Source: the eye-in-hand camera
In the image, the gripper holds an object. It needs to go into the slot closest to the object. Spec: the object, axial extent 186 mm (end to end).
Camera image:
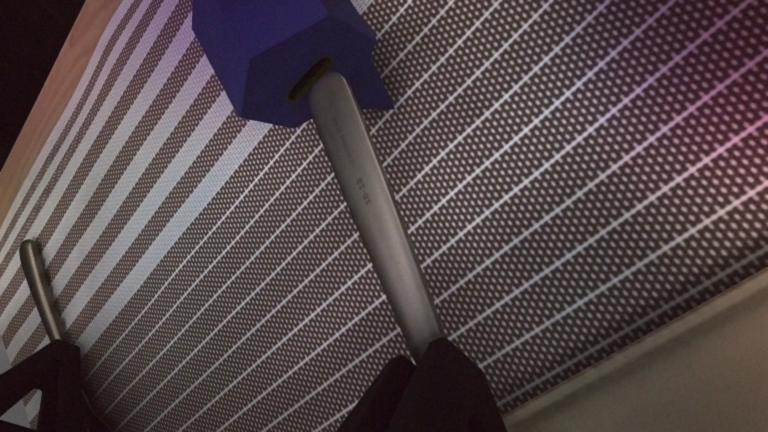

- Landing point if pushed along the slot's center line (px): (308, 57)

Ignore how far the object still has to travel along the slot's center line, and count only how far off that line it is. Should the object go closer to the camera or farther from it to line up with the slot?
Farther
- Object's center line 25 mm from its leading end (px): (355, 161)
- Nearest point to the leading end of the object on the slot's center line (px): (321, 99)
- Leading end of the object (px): (321, 78)
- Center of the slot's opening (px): (309, 79)

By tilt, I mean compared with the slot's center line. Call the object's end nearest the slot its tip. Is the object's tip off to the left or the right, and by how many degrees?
The right, 8°
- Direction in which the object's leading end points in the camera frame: [-0.36, -0.88, 0.29]
